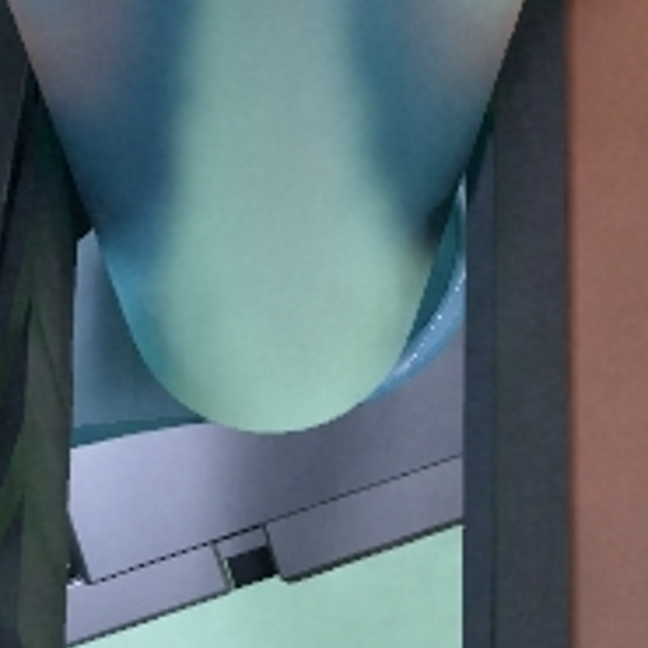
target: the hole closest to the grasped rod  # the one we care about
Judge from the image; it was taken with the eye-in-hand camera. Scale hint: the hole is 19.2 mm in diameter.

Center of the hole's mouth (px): x=303, y=229
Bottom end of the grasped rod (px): x=271, y=291
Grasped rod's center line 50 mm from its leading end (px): x=268, y=77
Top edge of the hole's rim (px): x=303, y=74
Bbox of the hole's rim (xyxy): [149, 75, 457, 384]
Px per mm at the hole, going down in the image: 15.9
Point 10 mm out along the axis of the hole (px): x=305, y=234
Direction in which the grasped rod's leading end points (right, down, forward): [-0.04, 0.27, 0.96]
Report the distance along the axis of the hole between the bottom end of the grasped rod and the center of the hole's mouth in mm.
Hard to tell when looking along the axis: probably 0 to 12 mm. A side view would settle it.
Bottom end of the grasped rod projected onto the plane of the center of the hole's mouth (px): x=271, y=286
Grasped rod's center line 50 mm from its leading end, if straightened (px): x=269, y=346
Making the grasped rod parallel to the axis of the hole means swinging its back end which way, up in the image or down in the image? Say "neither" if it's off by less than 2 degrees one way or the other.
Down
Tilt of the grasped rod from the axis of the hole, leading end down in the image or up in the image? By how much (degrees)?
Down, 14 degrees
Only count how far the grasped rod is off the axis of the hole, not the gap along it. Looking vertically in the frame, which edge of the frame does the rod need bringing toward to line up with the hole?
The top edge
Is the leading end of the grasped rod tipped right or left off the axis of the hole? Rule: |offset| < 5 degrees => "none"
none
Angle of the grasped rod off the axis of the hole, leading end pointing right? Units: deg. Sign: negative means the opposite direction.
0
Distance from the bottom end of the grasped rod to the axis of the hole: 4.1 mm
